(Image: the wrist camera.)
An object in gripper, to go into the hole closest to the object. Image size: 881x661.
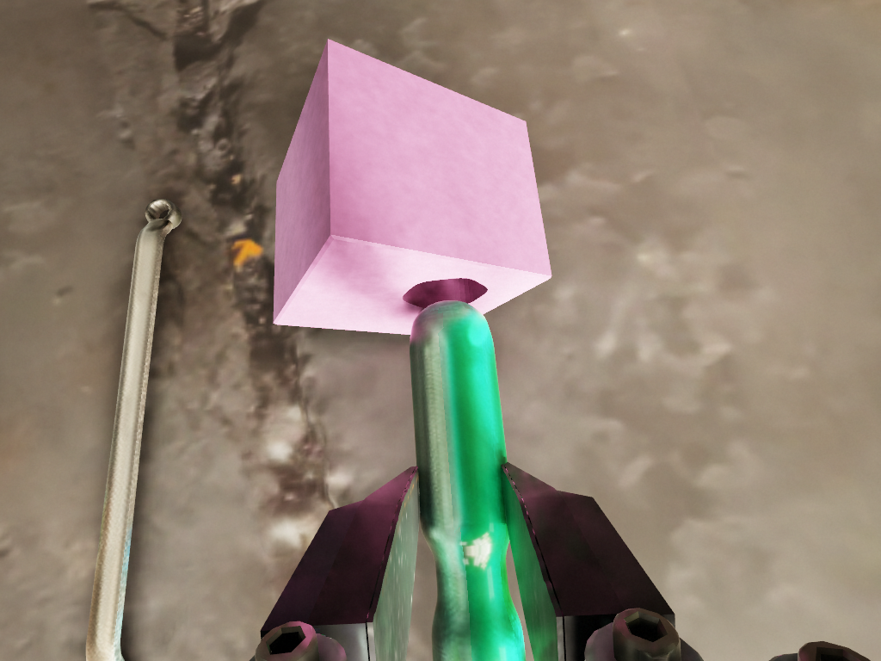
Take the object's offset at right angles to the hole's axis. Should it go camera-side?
Yes.
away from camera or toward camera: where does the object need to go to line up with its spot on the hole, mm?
toward camera, 2.1 mm
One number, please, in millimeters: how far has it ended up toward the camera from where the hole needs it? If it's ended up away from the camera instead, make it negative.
-2.1 mm
